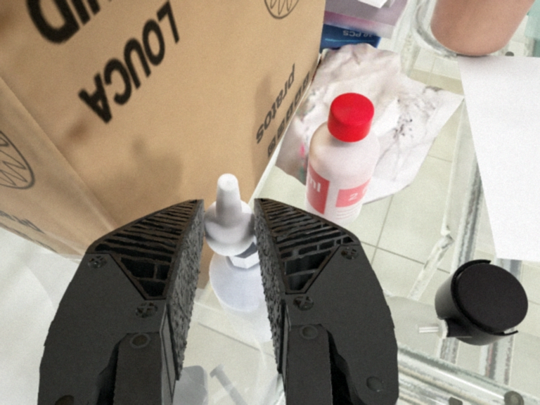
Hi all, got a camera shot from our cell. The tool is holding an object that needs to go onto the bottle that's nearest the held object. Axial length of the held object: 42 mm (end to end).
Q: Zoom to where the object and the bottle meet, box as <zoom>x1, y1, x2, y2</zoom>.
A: <zoom>150, 130, 300, 280</zoom>
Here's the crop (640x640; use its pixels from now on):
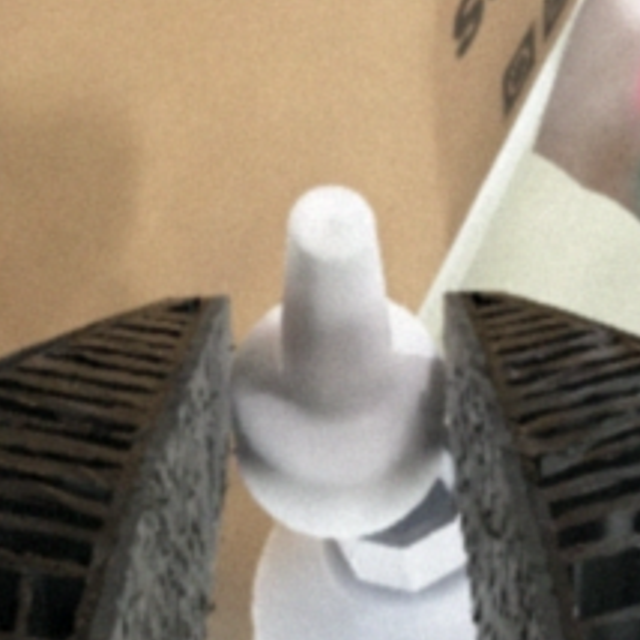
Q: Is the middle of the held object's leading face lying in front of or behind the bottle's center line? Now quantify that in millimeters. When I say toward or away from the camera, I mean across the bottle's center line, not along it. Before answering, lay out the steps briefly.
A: Leading end at [340, 442], bottle at [395, 476]
Gap along the axis ≈ 4.8 mm
Pushed straight on, it lands at [346, 464]
Its miss has a component of 24.6 px away from the viewer
Scale that way ≈ 9.51 px/mm
Offset = 24.6 / 9.51 = 2.6 mm
Final answer: 2.6 mm behind
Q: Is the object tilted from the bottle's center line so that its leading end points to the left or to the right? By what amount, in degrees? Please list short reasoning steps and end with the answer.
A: Leading end at [340, 442]
30 mm back along its center line: [334, 296]
If it were straight, that would be at [293, 276]
The difference has a component of 34.7 px to the right
At about 12.96 px/mm, that's 34.7 / 12.96 = 2.7 mm
Its back end leans asin(2.7 / 30) = 5° that way, so its leading end points to the left
Final answer: 5° left
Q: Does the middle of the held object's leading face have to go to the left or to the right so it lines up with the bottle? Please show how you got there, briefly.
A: Leading end at [340, 442], bottle at [395, 476]
Gap along the axis ≈ 4.8 mm
Pushed straight on, it lands at [346, 464]
Its miss has a component of 44.1 px to the left
Scale that way ≈ 10.52 px/mm
Offset = 44.1 / 10.52 = 4.2 mm
Final answer: Right
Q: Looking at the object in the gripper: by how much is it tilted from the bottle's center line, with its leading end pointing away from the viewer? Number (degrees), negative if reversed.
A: 5
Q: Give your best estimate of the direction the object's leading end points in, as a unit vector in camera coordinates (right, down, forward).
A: [-0.07, 0.45, 0.89]
